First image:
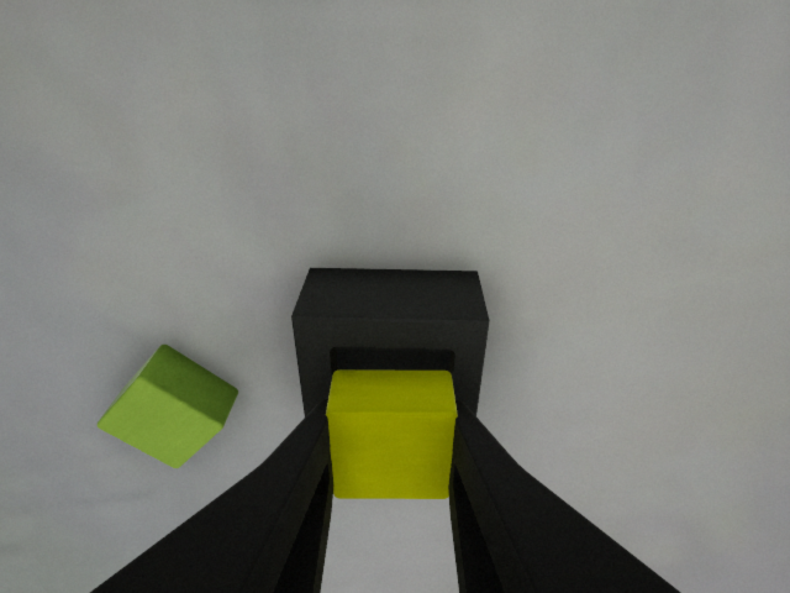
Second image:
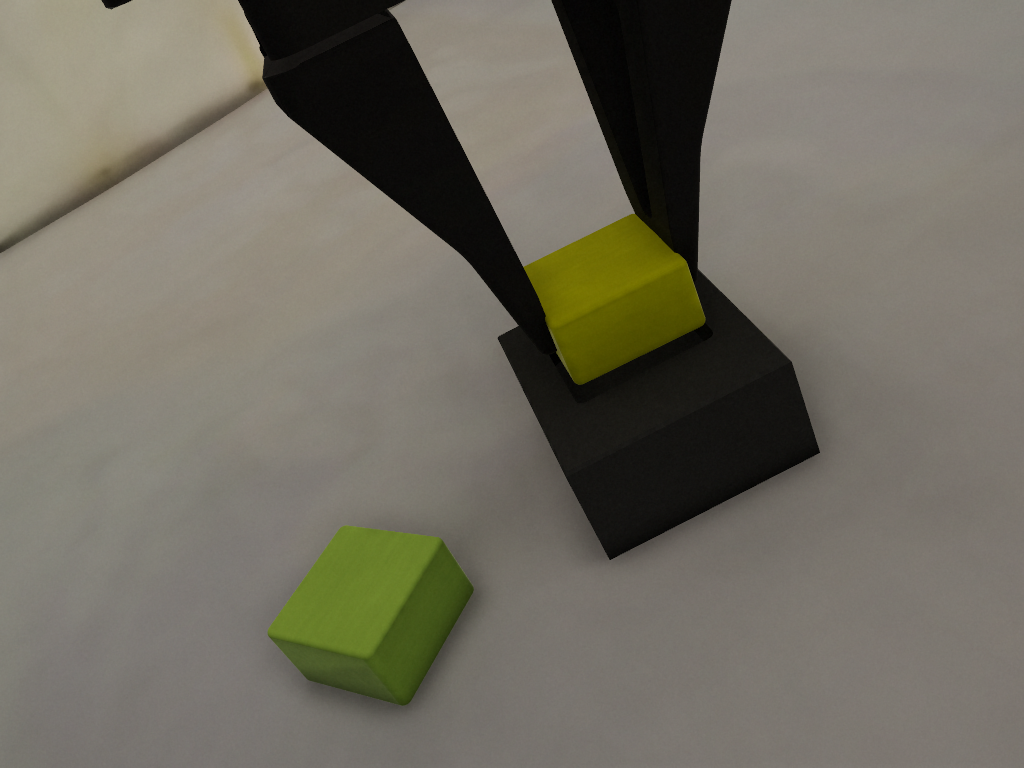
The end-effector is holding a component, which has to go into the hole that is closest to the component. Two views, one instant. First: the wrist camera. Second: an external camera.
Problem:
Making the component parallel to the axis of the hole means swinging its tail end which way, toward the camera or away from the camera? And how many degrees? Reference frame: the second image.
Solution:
1° toward
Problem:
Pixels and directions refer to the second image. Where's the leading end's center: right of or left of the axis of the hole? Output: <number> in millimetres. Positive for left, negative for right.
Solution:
-0.5
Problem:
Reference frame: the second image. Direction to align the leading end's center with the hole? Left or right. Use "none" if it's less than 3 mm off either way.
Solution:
none
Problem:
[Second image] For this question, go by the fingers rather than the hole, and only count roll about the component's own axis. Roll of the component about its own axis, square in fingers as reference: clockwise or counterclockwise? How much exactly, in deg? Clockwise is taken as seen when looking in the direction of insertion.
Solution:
0°
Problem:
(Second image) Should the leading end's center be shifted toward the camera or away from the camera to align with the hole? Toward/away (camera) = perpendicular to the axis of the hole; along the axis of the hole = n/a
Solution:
away
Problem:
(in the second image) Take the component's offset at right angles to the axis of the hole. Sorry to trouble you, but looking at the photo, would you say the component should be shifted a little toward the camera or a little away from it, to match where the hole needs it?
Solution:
away
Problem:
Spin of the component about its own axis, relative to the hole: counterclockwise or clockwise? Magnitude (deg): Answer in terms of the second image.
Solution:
0°
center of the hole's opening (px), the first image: (392, 395)
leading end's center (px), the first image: (392, 412)
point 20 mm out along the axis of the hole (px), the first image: (388, 459)
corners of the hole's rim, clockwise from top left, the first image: (329, 346), (455, 349), (447, 437), (336, 434)
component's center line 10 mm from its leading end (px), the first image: (391, 443)
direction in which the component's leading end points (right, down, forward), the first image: [0.00, -0.51, 0.86]
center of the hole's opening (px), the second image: (621, 335)
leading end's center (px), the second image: (619, 325)
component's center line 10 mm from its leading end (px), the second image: (603, 285)
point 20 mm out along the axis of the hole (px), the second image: (587, 257)
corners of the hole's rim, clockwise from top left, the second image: (537, 335), (659, 272), (716, 334), (578, 405)
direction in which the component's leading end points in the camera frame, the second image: [0.37, 0.76, 0.53]
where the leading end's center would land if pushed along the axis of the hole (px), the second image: (625, 339)
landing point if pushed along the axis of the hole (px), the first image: (392, 401)
